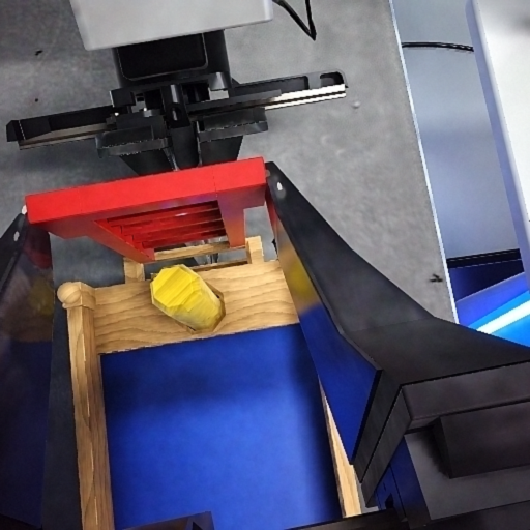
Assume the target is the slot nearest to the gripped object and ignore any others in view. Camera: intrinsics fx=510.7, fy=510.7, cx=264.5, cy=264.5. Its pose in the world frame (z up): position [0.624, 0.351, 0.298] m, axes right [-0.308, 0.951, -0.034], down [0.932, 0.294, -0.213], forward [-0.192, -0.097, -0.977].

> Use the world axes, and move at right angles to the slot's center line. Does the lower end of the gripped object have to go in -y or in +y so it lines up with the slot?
+y
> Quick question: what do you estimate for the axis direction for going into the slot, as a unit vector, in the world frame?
[0.00, 0.00, -1.00]
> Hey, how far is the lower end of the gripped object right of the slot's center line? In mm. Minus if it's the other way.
+0.4
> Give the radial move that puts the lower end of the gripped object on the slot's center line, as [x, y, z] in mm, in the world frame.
[5.0, 1.2, 0.0]
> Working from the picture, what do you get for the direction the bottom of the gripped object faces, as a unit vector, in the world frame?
[-0.08, -0.09, -0.99]
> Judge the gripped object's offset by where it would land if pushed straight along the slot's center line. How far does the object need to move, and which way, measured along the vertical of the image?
5.1 mm toward the bottom
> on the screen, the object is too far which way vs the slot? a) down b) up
b
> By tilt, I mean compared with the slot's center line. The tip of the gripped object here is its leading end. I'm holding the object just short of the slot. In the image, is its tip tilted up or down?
Up
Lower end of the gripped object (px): [193, 248]
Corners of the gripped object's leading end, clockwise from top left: [142, 251], [241, 234], [243, 245], [144, 262]
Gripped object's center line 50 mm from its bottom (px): [176, 227]
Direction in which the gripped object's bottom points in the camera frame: [-0.03, 0.11, 0.99]
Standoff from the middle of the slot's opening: 3.7 mm
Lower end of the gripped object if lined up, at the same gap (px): [191, 259]
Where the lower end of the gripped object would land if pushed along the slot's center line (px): [194, 250]
